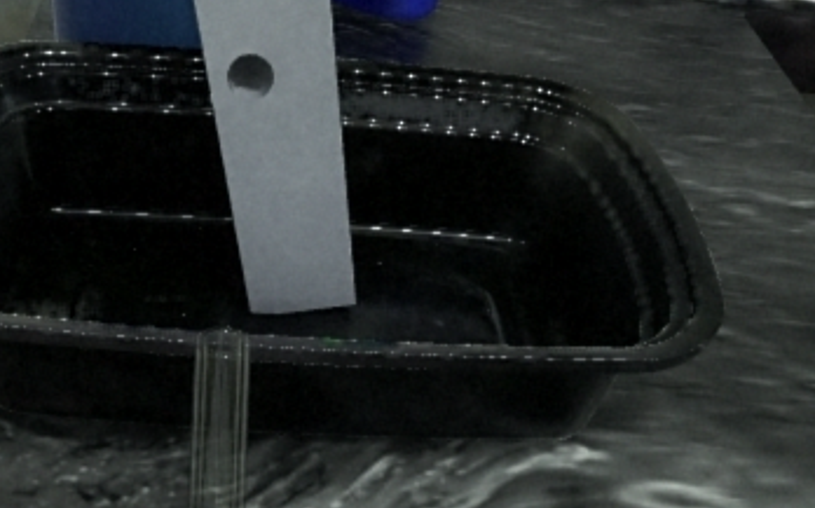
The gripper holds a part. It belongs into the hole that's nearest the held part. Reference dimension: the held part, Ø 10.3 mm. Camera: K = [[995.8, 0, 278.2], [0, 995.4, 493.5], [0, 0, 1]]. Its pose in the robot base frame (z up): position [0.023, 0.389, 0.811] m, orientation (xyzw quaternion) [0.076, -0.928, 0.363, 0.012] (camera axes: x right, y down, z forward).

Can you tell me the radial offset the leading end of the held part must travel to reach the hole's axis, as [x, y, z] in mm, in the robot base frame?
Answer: [-6.5, -1.1, -2.1]
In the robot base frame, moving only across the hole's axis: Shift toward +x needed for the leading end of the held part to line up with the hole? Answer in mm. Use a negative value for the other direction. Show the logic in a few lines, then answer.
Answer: Move to the right ≈ 6.5 mm, along [-0.99, -0.16, 0.06]
Move further from the camera ≈ 2.5 mm, along [-0.05, -0.01, -1.00]
x: 6.5 × -0.99 + 2.5 × -0.05 = -6.6 mm
=> -6.6
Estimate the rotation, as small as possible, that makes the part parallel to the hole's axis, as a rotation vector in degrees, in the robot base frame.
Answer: [19, 3, 1]
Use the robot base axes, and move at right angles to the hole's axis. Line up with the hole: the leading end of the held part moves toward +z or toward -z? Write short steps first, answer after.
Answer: Move to the right ≈ 6.5 mm, along [-0.99, -0.16, 0.06]
Move further from the camera ≈ 2.5 mm, along [-0.05, -0.01, -1.00]
z: 6.5 × 0.06 + 2.5 × -1.0 = -2.1 mm
=> -z
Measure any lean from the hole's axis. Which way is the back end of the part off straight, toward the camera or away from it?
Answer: Away from the camera, by 20°.
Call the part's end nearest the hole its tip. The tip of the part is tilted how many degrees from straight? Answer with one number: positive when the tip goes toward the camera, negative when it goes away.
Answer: +20°
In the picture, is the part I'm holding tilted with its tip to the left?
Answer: No
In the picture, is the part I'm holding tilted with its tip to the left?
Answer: No
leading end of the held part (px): (222, 340)
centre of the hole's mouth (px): (250, 77)
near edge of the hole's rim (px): (250, 54)
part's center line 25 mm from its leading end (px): (218, 461)
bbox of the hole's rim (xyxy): [227, 54, 274, 100]
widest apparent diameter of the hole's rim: 47 px
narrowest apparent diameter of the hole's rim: 46 px
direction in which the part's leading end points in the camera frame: [0.01, -0.92, 0.39]
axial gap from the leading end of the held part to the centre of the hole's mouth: 113.1 mm
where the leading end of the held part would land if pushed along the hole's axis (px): (225, 68)
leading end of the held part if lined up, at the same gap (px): (257, 350)
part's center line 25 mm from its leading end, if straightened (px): (221, 433)
